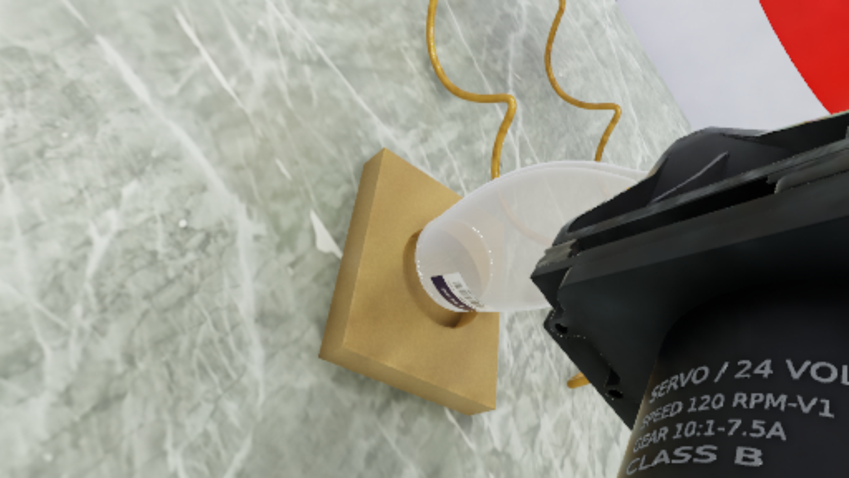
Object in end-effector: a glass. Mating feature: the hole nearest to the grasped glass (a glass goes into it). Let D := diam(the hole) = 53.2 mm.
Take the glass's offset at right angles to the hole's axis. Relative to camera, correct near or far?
Near

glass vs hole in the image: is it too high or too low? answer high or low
high

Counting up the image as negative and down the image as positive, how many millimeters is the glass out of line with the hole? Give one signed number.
-3 mm

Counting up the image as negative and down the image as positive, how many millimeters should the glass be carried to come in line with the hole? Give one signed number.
+3 mm

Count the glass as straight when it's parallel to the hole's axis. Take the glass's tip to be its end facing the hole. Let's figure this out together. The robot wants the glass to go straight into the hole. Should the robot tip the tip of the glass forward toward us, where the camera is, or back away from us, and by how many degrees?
Forward toward us, 9.8 degrees.

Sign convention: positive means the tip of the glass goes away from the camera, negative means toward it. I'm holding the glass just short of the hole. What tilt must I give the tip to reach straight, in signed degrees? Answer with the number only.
-9.8

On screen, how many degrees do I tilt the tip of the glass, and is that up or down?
5.4°, down

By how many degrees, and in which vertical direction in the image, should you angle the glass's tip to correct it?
5.4° down
